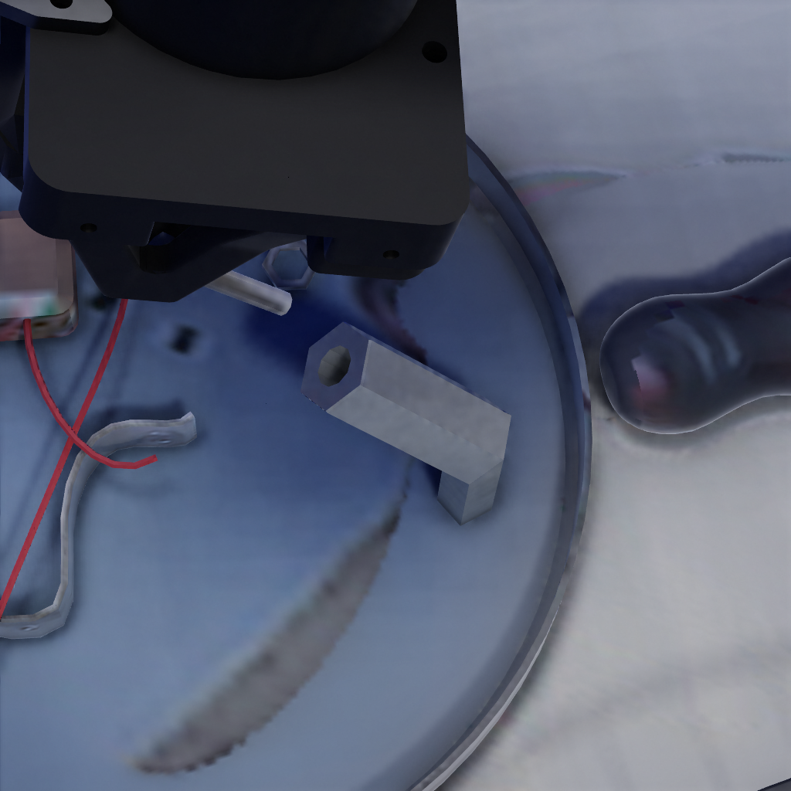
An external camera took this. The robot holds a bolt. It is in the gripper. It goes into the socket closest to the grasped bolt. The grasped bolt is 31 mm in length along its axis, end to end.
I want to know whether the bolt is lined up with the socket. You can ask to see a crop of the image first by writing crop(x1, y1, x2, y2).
crop(200, 200, 420, 420)
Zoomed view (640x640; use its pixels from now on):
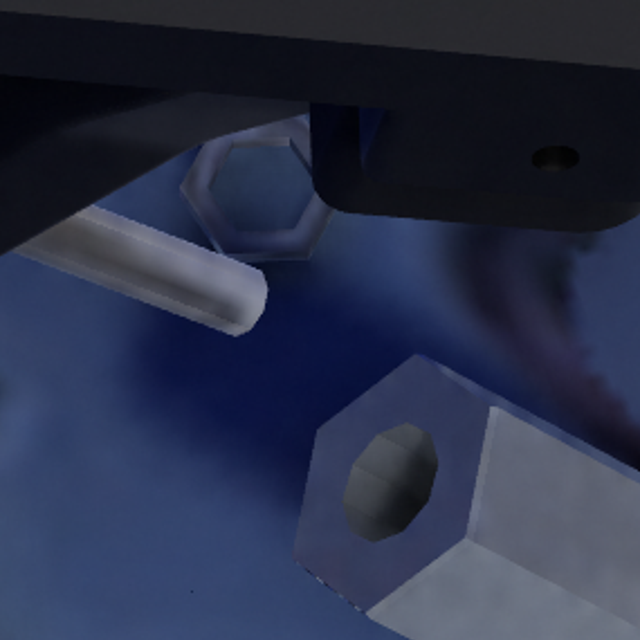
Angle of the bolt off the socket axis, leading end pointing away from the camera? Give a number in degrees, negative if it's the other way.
-1
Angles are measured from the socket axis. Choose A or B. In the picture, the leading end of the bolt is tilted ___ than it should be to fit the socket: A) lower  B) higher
B
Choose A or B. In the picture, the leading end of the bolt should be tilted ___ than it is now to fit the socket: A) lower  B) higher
A
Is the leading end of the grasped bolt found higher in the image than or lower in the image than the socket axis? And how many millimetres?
higher, 6.0 mm
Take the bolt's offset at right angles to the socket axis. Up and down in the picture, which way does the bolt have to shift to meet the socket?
Down
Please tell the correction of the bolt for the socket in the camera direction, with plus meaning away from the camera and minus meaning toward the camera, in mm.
-6.9 mm
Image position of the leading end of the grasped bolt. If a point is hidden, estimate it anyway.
(242, 301)
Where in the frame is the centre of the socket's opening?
(390, 482)
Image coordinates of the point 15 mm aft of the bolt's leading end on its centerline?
(70, 235)
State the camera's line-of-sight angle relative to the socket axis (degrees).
49°
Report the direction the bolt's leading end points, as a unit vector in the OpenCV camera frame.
[0.71, 0.26, 0.65]
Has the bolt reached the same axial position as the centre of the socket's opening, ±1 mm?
no
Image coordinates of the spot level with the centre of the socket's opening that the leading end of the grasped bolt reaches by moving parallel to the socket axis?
(372, 370)
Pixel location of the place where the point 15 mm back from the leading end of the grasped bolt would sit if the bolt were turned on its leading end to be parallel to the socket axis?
(82, 215)
